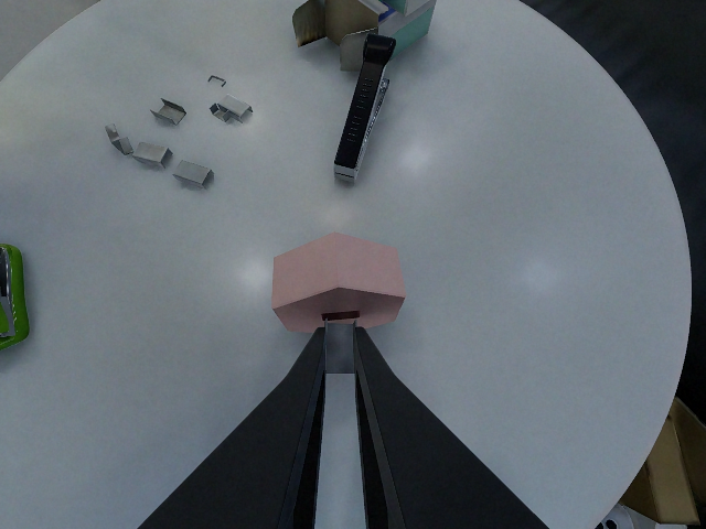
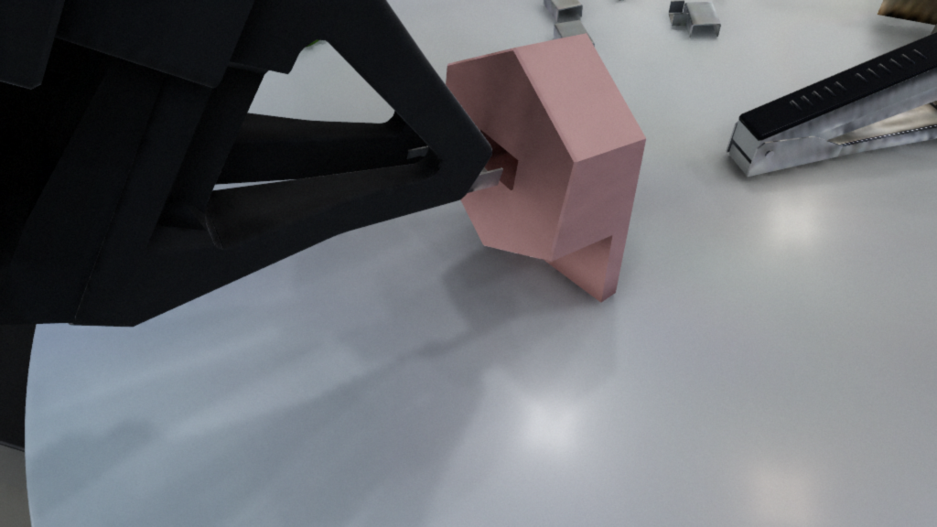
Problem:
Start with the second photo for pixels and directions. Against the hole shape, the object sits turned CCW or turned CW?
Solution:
CW

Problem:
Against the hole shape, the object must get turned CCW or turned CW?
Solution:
CCW

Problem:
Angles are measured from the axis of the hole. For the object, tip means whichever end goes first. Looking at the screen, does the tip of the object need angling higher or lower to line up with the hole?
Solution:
Higher
